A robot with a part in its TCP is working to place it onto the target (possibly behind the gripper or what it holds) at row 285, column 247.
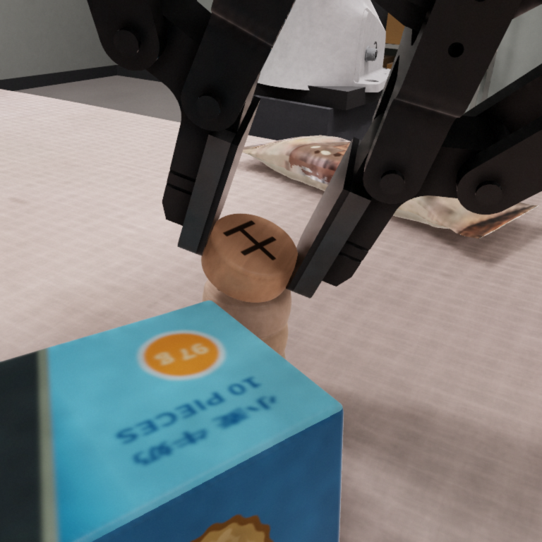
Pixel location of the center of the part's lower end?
[243, 270]
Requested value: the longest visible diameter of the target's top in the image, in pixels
86 px
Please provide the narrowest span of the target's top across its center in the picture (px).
41 px
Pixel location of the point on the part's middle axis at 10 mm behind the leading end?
[255, 244]
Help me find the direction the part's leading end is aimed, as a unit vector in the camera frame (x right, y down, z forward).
[-0.33, 0.69, 0.65]
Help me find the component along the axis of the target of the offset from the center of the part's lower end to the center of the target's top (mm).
6 mm
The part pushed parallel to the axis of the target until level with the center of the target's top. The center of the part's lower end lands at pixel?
[243, 288]
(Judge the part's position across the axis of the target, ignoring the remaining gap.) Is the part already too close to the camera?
Yes
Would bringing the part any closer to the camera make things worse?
Yes
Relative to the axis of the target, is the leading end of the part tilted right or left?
left
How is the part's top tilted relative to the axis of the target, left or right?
right
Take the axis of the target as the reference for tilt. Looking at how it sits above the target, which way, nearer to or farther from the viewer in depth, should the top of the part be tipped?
Away from the viewer
